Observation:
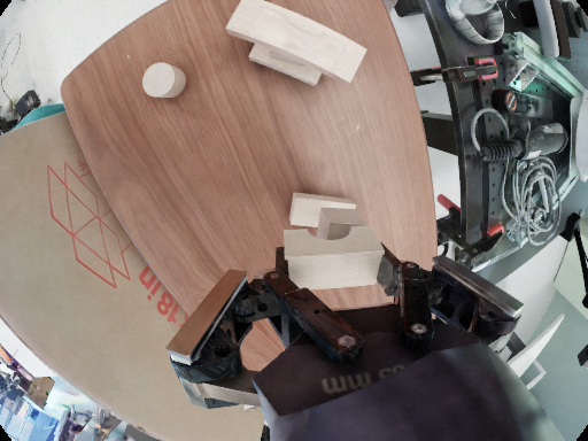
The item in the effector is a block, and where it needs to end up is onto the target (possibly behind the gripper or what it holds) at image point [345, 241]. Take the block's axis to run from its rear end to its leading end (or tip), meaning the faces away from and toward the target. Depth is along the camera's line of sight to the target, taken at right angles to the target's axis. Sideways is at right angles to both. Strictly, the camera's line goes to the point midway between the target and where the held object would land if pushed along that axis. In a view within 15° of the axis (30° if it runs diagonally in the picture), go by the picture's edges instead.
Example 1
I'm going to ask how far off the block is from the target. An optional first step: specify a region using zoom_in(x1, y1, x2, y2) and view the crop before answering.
zoom_in(270, 170, 390, 290)
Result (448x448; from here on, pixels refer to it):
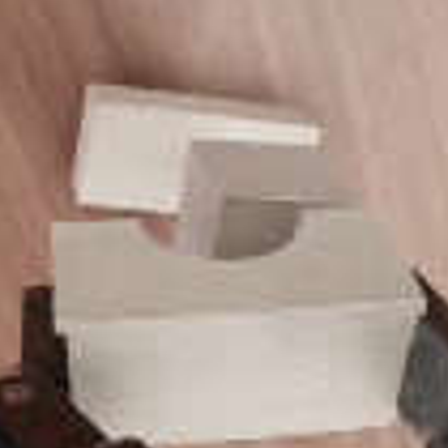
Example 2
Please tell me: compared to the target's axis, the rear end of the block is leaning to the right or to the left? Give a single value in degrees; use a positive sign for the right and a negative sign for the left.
-5
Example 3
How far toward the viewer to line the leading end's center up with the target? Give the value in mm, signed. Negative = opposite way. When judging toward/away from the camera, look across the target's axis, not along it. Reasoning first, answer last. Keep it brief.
Leading end at [213, 278], target at [279, 267]
Gap along the axis ≈ 3.5 mm
Pushed straight on, it lands at [209, 269]
Its miss has a component of 30.4 px toward the viewer
Scale that way ≈ 4.2 px/mm
Offset = 30.4 / 4.2 = 7.2 mm
=> -7.2
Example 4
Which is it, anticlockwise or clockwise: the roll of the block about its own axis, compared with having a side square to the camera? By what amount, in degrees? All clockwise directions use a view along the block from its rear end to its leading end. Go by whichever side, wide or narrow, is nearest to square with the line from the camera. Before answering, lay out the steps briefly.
Across its leading end, its midline runs from [53, 285] to [364, 269]
Square to the camera, that would run from [61, 321] to [365, 233]
So it's rolled about 17° clockwise
=> 17° clockwise
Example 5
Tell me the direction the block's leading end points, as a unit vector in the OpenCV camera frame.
[-0.06, -0.51, 0.86]
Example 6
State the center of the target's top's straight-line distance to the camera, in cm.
18.2 cm
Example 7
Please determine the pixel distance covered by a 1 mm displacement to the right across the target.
5.0
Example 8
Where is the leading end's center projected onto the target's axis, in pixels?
[284, 276]
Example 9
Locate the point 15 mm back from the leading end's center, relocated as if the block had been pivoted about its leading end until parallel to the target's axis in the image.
[232, 322]
